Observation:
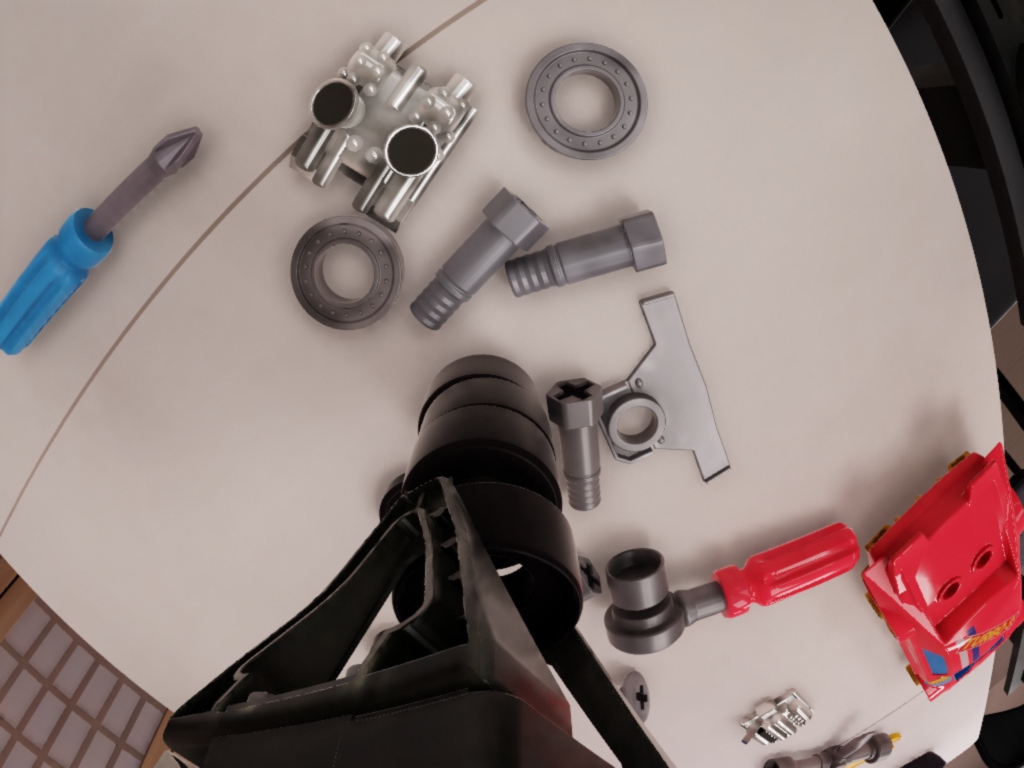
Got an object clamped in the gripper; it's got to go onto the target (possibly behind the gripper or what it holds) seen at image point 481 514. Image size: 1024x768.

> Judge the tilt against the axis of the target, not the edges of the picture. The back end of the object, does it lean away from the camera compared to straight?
Yes

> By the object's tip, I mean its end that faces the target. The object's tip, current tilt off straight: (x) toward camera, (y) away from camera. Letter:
x

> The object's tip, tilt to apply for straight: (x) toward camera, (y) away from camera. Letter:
y

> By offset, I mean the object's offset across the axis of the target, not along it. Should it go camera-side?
Yes.

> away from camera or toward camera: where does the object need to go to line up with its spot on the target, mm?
toward camera, 4.7 mm

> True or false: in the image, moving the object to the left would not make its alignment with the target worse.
True
